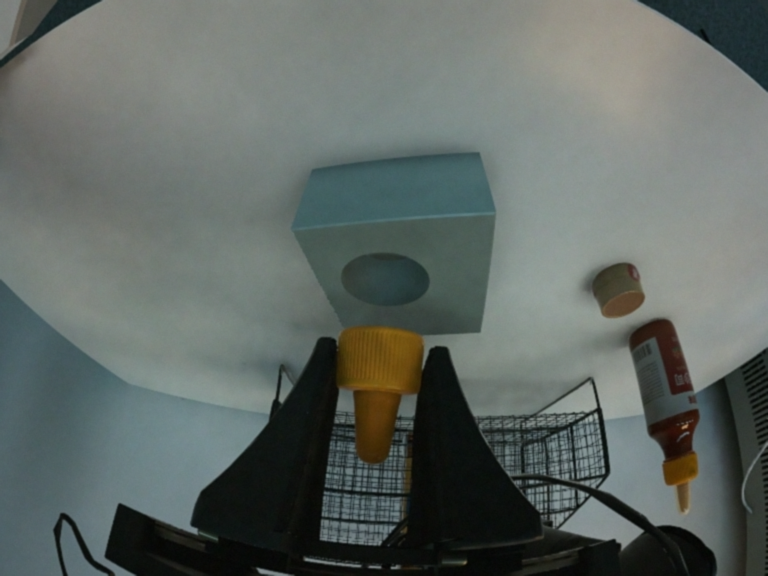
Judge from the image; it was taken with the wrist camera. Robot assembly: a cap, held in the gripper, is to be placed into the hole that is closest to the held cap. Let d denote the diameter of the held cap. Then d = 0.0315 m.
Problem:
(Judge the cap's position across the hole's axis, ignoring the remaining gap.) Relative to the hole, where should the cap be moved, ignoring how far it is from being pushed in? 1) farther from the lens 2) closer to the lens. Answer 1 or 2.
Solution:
1
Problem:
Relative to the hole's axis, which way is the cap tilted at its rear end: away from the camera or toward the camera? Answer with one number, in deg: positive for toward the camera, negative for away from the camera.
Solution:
-13
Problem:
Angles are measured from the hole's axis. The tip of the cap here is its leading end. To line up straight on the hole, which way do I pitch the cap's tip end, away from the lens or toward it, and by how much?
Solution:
Away from the lens, 13°
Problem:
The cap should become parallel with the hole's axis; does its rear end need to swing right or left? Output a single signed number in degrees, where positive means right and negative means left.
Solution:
0
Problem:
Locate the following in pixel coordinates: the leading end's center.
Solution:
(381, 337)
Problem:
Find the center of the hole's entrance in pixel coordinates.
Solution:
(385, 282)
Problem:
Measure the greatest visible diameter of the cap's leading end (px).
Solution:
86 px
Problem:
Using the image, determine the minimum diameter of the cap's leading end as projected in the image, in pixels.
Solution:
20 px
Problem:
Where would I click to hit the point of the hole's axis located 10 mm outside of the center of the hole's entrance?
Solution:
(383, 302)
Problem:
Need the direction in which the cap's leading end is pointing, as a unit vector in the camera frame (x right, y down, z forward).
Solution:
[0.07, -0.92, 0.37]
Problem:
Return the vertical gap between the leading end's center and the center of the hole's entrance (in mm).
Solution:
27.7 mm
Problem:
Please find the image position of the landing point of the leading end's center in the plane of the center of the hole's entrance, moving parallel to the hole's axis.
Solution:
(386, 277)
